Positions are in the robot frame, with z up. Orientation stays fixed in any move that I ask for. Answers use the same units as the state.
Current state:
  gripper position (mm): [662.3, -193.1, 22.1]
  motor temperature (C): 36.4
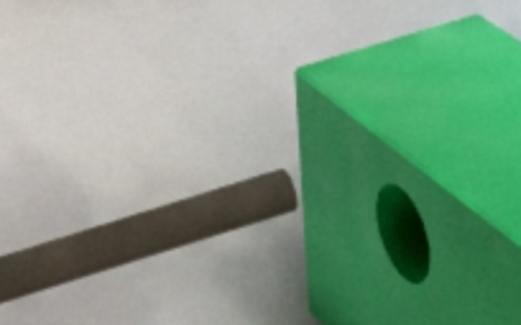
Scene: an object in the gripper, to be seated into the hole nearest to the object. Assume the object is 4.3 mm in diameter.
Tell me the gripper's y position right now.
-193.1 mm
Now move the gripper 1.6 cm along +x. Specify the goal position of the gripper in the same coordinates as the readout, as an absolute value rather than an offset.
[678.3, -193.1, 22.1]
